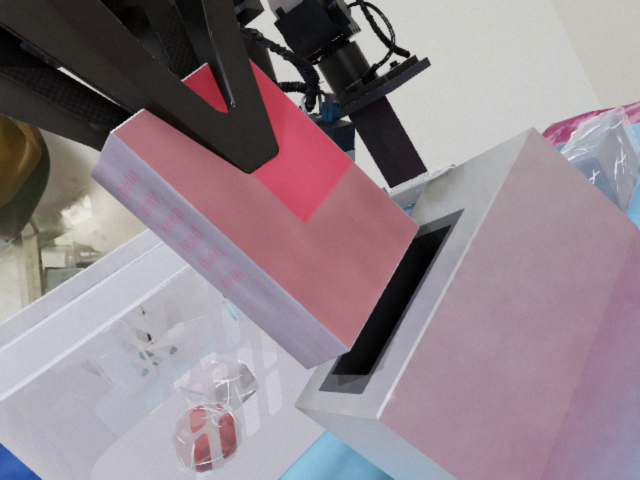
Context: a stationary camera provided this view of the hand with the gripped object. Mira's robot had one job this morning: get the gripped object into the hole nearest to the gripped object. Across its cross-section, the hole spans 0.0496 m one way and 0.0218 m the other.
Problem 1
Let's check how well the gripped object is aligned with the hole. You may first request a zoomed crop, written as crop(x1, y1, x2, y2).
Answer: crop(210, 110, 580, 480)
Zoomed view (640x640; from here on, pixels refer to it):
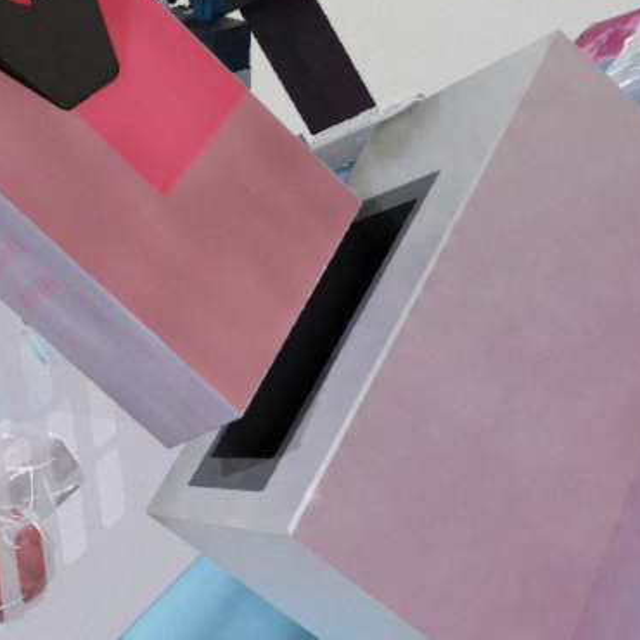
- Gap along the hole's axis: 9.0 mm
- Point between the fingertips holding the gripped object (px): (62, 127)
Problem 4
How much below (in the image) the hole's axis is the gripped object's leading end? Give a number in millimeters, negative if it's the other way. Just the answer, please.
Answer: 3.4
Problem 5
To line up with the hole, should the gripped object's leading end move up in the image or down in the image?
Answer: Up
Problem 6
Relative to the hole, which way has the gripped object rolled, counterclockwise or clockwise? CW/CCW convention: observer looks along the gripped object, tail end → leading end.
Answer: Counterclockwise
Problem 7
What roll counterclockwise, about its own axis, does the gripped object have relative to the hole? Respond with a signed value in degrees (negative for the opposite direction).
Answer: 15.4
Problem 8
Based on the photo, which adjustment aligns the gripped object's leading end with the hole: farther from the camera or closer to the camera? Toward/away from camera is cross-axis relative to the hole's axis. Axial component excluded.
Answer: Farther
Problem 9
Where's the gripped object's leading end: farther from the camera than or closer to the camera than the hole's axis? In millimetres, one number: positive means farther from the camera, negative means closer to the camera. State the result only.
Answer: -7.4
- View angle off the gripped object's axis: 74.3 degrees
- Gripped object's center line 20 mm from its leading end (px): (177, 231)
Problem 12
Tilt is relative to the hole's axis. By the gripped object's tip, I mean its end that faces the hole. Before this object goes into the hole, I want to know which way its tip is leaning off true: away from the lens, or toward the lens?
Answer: Toward the lens
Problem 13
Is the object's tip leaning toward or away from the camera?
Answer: It's leaning toward the camera.
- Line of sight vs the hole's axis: 69.3 degrees
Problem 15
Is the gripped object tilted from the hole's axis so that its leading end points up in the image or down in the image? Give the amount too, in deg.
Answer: 4.4 degrees down
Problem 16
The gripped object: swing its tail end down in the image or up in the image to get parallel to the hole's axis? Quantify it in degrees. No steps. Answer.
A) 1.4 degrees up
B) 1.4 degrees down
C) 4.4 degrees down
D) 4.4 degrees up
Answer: C
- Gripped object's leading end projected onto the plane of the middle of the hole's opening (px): (314, 354)
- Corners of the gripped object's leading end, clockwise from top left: (292, 246), (364, 201), (242, 418), (167, 451)
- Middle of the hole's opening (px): (314, 327)
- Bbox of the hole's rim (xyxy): [209, 197, 418, 458]
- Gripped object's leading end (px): (271, 320)
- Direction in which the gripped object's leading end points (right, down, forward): [0.72, 0.68, 0.15]
